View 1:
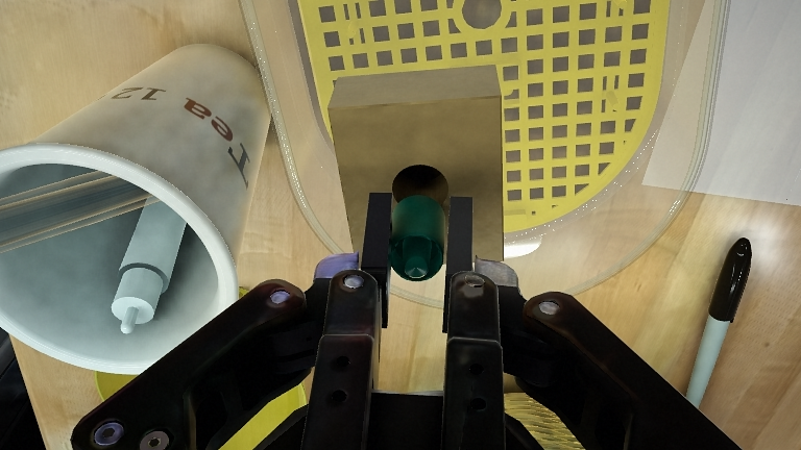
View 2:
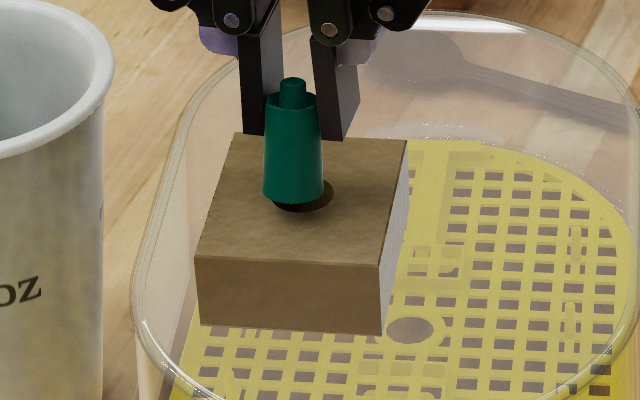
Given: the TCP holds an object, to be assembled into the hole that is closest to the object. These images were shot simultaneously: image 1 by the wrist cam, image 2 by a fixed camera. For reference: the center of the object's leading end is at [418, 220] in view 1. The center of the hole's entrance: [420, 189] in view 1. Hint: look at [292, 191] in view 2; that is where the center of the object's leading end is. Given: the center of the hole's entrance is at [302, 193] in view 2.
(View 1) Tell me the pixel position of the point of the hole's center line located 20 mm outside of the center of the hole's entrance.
[418, 221]
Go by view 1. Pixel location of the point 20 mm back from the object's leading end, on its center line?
[417, 244]
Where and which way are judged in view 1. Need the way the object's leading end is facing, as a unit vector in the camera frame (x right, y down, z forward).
[0.04, -0.39, 0.92]
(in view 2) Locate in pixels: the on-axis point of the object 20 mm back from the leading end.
[293, 130]
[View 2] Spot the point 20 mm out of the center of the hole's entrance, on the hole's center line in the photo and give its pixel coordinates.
[298, 140]
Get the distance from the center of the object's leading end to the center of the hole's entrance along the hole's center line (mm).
6.9 mm
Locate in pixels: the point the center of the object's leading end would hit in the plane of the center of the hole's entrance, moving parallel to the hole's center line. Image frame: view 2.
[294, 209]
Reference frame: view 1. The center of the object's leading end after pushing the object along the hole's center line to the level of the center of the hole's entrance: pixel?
[418, 209]
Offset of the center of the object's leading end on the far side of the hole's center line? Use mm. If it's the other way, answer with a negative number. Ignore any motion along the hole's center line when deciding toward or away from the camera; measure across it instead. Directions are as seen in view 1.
+8.4
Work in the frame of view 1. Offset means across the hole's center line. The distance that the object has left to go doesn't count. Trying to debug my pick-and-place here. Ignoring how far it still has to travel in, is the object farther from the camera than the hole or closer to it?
Farther
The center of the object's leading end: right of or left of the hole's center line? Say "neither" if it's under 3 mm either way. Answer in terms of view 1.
neither
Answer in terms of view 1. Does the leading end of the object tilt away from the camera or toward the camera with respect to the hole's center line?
Away
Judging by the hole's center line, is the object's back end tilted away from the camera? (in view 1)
No
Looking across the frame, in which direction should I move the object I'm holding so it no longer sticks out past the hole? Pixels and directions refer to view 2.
To the right.
